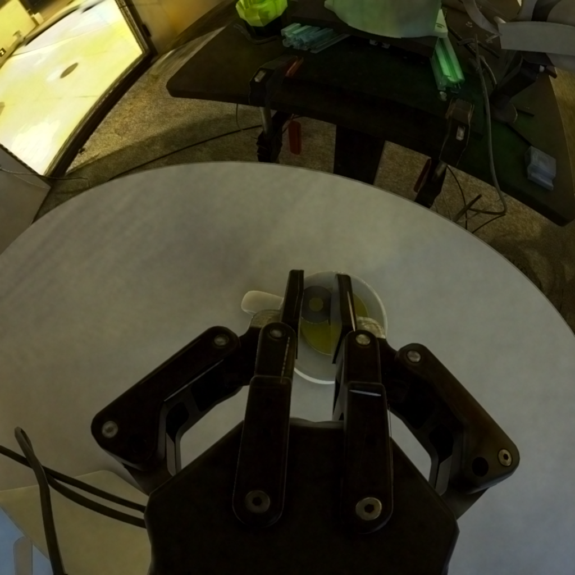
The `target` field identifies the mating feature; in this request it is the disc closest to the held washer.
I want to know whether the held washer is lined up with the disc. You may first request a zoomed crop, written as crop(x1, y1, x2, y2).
crop(230, 210, 420, 400)
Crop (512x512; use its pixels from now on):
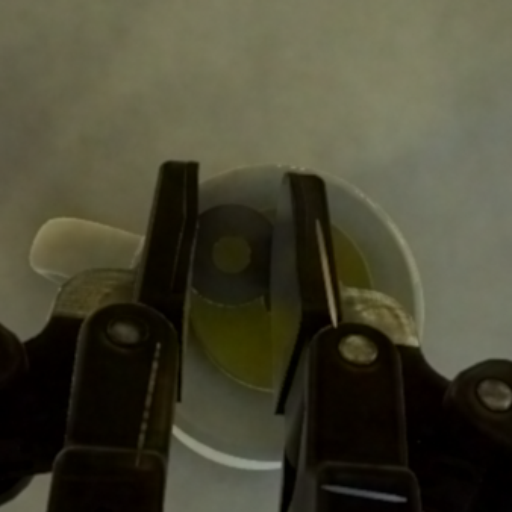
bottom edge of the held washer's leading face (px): (231, 307)
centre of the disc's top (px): (282, 297)
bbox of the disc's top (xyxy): [189, 206, 374, 390]
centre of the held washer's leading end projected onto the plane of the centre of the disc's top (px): (231, 263)

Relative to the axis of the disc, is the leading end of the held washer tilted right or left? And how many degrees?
left, 5°
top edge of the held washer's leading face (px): (229, 205)
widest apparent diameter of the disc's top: 186 px
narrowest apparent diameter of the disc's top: 183 px

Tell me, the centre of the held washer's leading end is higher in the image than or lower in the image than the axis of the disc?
higher

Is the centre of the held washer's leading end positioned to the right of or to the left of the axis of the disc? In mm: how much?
left, 10 mm

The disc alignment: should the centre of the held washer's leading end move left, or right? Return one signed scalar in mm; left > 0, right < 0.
-10
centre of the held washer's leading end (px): (230, 256)
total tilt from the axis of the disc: 5°
